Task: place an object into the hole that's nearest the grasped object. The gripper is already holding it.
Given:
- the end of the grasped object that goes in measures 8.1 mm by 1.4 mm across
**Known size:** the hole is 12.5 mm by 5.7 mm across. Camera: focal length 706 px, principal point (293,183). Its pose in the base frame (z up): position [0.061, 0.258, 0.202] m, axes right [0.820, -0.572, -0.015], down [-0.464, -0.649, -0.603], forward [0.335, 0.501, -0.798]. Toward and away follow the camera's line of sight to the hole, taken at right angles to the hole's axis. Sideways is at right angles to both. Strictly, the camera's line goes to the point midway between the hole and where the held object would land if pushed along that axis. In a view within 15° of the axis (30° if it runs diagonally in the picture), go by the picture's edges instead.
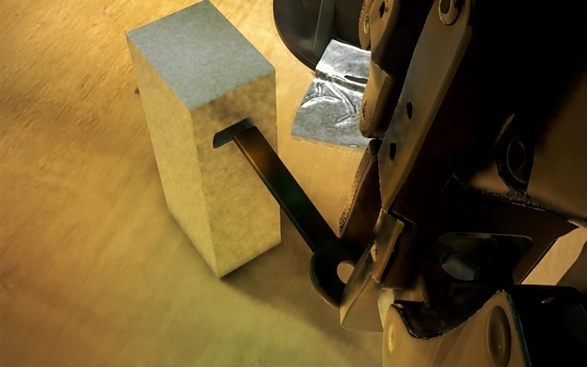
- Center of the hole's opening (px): (233,132)
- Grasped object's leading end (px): (242,129)
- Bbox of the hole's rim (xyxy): [212, 116, 253, 148]
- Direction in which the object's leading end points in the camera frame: [-0.58, -0.78, 0.22]
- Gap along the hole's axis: 2.0 mm
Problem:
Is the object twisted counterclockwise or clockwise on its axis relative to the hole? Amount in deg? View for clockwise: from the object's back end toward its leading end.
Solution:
13° clockwise
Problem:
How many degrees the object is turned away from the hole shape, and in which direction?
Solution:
13° clockwise
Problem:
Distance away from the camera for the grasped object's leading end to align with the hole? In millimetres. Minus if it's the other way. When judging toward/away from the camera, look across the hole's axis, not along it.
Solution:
+0.8
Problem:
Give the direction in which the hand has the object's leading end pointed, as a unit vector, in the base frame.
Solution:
[-0.04, 0.95, 0.31]
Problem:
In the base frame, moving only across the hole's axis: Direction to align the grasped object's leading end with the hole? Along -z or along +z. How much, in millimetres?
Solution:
1.6 mm -z
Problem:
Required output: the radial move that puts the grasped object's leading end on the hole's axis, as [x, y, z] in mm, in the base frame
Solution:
[-1.8, 0.0, -1.6]
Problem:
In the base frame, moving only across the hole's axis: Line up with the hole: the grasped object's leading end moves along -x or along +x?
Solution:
-x
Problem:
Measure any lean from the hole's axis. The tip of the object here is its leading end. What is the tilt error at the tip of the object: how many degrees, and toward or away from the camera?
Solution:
17° toward the camera
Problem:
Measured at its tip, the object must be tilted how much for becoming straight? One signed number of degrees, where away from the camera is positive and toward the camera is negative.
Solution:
+17°
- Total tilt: 18°
